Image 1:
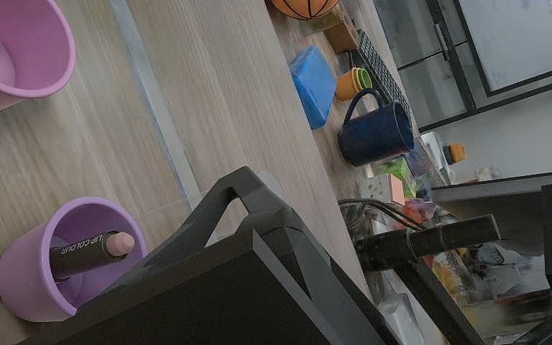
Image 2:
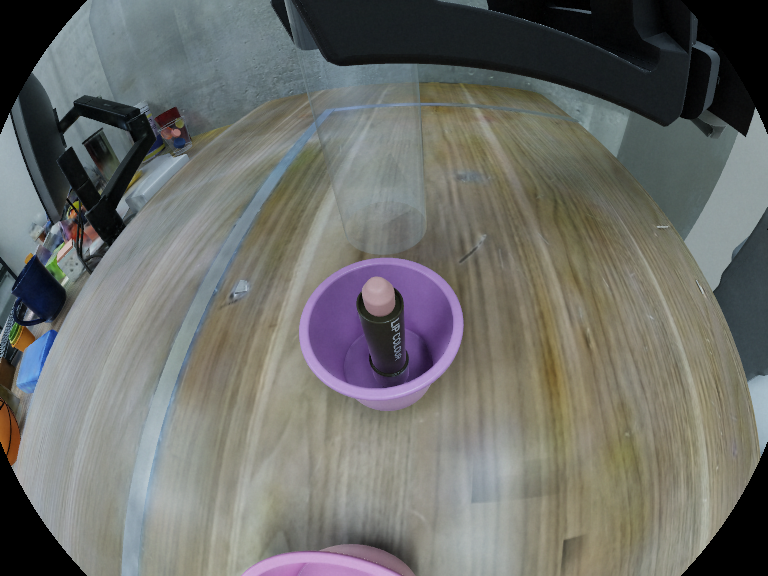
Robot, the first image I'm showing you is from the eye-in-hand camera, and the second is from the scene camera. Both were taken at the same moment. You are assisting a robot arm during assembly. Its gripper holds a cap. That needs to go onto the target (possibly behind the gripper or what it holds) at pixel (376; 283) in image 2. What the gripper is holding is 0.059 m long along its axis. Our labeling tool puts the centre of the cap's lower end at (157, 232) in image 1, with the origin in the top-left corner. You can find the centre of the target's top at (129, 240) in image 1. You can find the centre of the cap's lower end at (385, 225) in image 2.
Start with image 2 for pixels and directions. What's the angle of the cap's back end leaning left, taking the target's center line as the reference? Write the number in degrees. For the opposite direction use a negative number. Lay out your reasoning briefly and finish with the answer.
Leading end at (385, 225)
30 mm back along its center line: (363, 99)
If it were straight, that would be at (370, 98)
The difference has a component of 7.1 px left
At about 5.7 px/mm, that's 7.1 / 5.7 = 1.2 mm
Its back end leans asin(1.2 / 30) = 2° that way, so its leading end points right
So: 2
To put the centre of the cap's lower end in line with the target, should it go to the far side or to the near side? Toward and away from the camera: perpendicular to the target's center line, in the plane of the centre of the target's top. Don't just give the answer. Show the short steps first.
Image 2: leading end at (385, 225), target at (376, 283)
Image 1: leading end at (157, 232), target at (129, 240)
Let g be the gap along the axis, d the offset away from image 2's camera, and s the offset to the right in image 2
s ≈ 4.4 mm
In image 2 it looks 13.1 mm out along the axis: 0.64 g + 0.77 d - 0.03 s = 13.1
In image 1 it looks 0.3 mm across the axis (down is positive): 0.95 d + 0.31 s = 0.3
Solving: g = 22.0 mm, d = -1.1 mm
So: Far side
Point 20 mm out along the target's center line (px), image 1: (160, 230)
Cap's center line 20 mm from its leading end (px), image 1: (193, 220)
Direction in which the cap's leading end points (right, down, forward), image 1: [-0.84, 0.30, 0.45]
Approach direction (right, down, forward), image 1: [-0.83, 0.28, 0.49]
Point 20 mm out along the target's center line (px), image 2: (367, 231)
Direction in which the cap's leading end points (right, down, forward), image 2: [0.13, 0.61, 0.78]
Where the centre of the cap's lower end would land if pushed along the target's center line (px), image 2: (391, 284)
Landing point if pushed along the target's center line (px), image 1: (122, 243)
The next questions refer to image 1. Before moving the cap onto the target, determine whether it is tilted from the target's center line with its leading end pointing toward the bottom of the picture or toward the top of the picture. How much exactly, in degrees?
Down, 1 degree
